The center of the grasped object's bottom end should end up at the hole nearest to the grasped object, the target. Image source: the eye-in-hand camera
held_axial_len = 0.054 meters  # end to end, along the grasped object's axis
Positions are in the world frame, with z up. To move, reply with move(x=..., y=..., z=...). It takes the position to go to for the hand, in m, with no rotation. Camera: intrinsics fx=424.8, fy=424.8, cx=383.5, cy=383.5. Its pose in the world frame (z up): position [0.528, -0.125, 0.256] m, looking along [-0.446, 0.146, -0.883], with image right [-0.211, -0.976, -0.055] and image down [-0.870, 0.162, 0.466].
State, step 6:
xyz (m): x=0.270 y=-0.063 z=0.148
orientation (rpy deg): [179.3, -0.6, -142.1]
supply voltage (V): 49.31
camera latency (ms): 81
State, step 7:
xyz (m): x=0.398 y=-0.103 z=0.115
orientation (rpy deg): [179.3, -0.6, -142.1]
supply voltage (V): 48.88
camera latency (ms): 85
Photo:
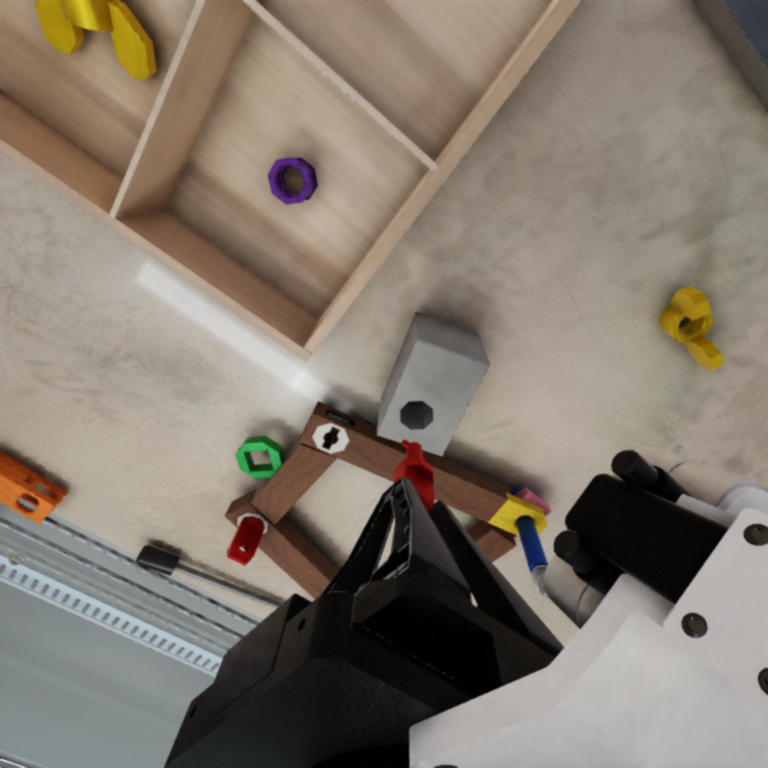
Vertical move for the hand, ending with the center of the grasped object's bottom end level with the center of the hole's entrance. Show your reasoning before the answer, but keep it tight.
Now at x=0.398 y=-0.103 z=0.115
Move by x=0.000 y=0.000 z=-0.028
x: 0.398 + 0.000 = 0.398
y: -0.103 + 0.000 = -0.103
z: 0.115 - 0.028 = 0.087
Final answer: move(x=0.398, y=-0.103, z=0.087)
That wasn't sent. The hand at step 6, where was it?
x=0.270 y=-0.063 z=0.148
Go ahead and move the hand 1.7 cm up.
move(x=0.398, y=-0.103, z=0.132)
